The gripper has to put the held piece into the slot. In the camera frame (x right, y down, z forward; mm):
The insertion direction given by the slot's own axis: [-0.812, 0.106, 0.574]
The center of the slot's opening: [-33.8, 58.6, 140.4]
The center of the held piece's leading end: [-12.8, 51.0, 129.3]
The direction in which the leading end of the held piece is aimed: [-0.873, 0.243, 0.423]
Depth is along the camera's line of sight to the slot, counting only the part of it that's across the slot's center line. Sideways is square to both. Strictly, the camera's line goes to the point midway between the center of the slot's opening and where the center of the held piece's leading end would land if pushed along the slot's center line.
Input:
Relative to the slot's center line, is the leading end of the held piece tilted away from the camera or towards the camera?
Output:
towards
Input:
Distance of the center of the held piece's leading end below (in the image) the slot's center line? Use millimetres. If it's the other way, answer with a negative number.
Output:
-5.8
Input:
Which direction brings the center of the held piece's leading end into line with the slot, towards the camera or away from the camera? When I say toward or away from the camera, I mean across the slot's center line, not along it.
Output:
towards
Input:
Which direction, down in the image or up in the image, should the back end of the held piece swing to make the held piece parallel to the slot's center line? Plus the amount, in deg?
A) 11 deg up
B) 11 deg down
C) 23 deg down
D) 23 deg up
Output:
B
